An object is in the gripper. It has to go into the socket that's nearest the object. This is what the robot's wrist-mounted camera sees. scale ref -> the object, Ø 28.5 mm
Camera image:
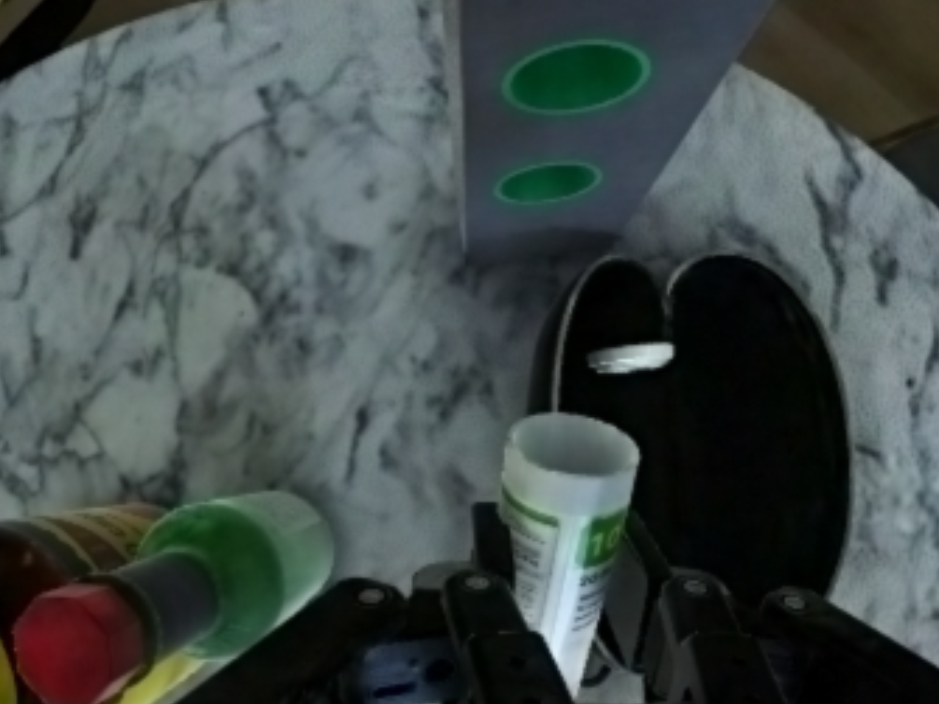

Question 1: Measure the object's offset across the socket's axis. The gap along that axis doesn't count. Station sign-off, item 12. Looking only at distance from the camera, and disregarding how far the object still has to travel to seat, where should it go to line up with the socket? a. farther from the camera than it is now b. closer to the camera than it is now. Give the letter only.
b
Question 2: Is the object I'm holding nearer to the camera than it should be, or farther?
It's farther than it should be.
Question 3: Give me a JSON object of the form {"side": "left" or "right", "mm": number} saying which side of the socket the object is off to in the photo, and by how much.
{"side": "left", "mm": 14.7}
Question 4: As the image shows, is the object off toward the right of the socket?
No
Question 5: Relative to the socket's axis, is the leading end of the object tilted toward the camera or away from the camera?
toward
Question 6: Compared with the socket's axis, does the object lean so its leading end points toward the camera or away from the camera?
toward
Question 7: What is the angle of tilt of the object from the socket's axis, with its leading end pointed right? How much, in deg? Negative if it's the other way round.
17
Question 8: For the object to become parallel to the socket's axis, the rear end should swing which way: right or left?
right
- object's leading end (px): [574, 443]
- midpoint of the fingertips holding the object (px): [549, 541]
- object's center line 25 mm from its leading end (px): [556, 539]
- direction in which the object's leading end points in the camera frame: [0.05, -0.85, -0.52]
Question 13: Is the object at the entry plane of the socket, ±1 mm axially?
no
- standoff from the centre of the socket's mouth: 80.1 mm
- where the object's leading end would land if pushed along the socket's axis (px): [514, 96]
